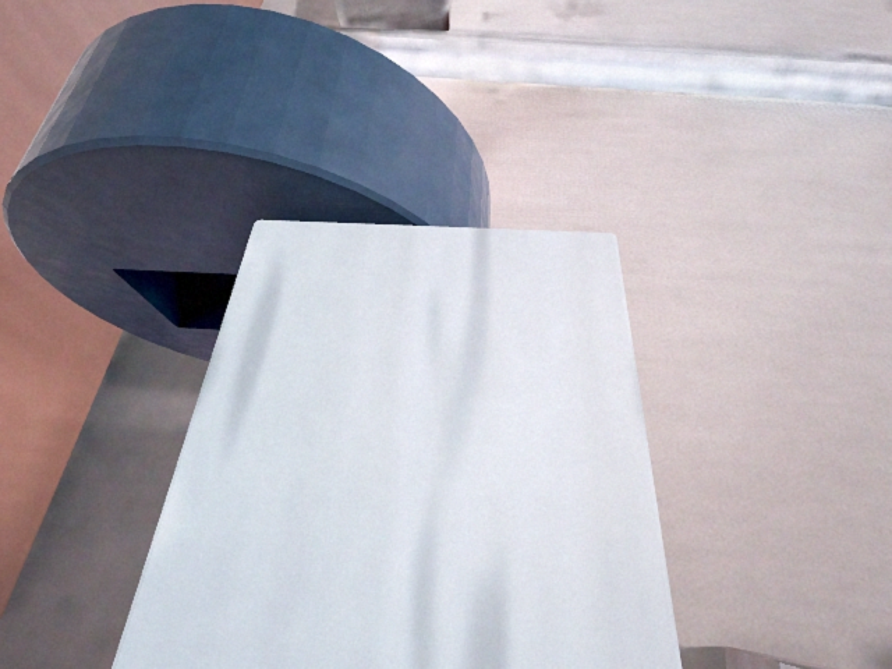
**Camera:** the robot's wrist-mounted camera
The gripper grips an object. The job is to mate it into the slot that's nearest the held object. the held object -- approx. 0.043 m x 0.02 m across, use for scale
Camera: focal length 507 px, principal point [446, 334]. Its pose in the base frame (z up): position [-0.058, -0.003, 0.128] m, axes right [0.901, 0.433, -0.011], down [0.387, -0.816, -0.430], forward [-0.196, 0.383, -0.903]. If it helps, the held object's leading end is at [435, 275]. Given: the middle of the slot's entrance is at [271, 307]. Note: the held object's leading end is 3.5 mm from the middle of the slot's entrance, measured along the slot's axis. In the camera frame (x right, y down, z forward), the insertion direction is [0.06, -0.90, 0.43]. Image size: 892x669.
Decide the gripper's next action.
Tilt the object's rear end 5° to the far side, pivoting on its leading end. Shift the object 23.2 mm left and 25.8 mm to the far side. Then guide it straight in.
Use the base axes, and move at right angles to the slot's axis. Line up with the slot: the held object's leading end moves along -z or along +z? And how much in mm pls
-z, 18.5 mm
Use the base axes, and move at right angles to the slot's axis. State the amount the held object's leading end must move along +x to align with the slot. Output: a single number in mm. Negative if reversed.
-27.2
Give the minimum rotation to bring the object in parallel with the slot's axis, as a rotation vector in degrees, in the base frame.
[4, 2, -1]
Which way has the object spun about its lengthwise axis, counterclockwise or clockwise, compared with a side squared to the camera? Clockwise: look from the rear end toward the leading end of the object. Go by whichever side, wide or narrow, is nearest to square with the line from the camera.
Counterclockwise
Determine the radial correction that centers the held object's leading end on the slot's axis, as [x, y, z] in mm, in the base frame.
[-27.2, -11.0, -18.5]
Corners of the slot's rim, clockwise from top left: [110, 268], [390, 281], [403, 339], [177, 327]
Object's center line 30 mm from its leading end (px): [417, 504]
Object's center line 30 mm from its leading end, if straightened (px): [415, 508]
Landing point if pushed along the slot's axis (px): [437, 253]
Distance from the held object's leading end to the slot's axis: 34.7 mm
